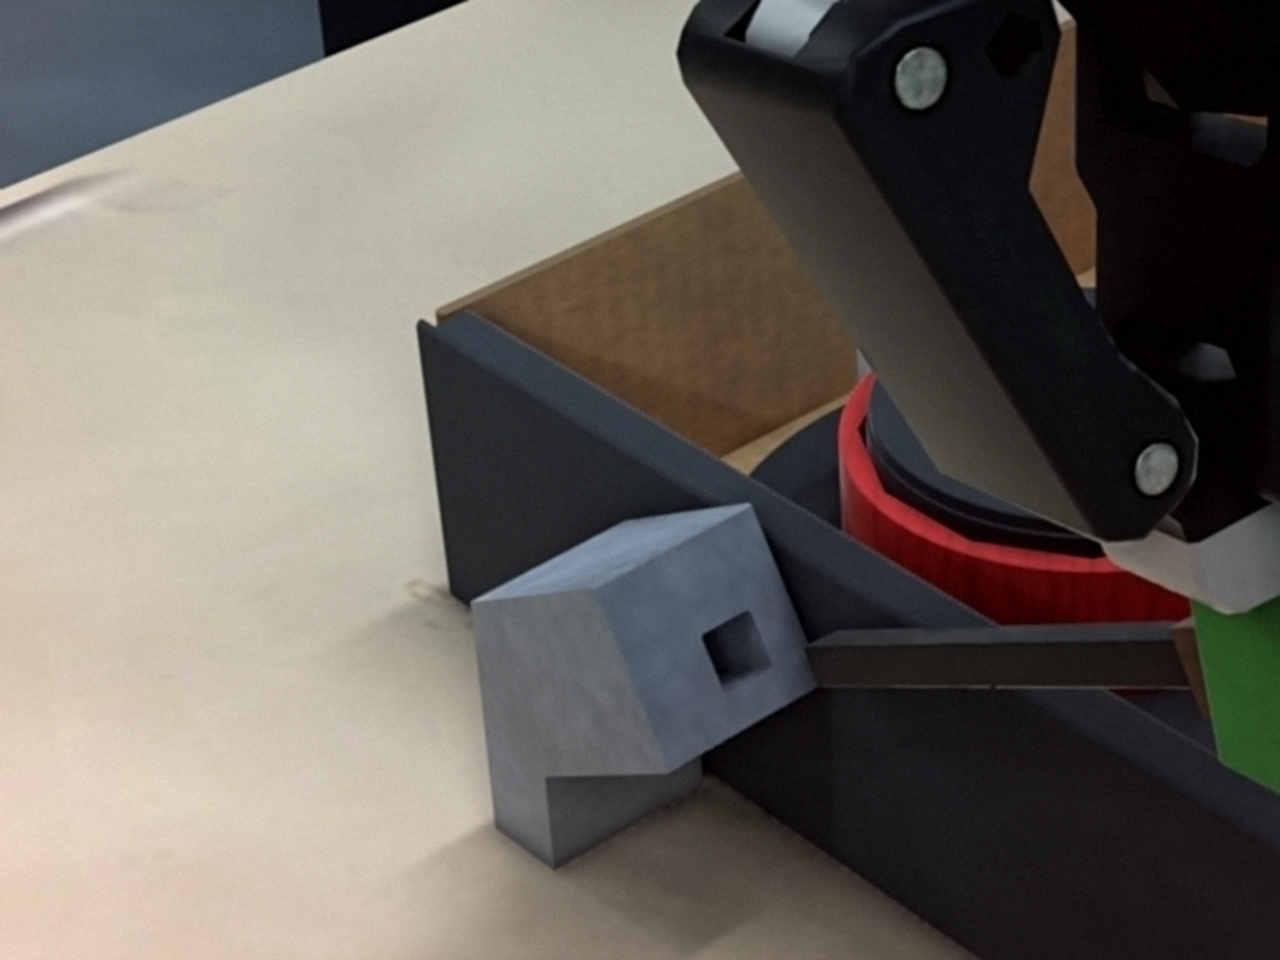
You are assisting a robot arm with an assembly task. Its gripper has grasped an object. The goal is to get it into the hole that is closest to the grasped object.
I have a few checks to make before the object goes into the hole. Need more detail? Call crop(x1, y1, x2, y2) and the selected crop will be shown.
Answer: crop(560, 540, 980, 960)
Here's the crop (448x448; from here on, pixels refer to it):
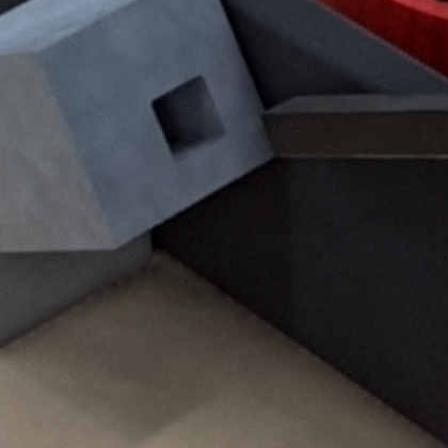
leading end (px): (266, 126)
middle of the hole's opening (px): (188, 118)
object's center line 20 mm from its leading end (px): (336, 125)
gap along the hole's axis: 15.3 mm
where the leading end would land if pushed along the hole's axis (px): (202, 131)
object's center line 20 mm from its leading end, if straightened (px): (356, 120)
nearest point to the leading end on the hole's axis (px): (252, 113)
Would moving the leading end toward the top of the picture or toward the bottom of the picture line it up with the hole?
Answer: up
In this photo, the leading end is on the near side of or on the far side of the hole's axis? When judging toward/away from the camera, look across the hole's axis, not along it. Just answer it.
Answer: far side
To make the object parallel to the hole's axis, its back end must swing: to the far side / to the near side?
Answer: far side
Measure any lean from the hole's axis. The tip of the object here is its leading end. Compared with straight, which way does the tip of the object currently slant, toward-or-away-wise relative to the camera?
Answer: Away from the camera
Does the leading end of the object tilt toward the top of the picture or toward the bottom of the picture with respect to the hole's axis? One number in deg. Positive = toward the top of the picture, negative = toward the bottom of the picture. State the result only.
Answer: 1
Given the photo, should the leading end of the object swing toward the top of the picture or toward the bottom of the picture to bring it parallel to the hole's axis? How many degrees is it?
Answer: 1° down
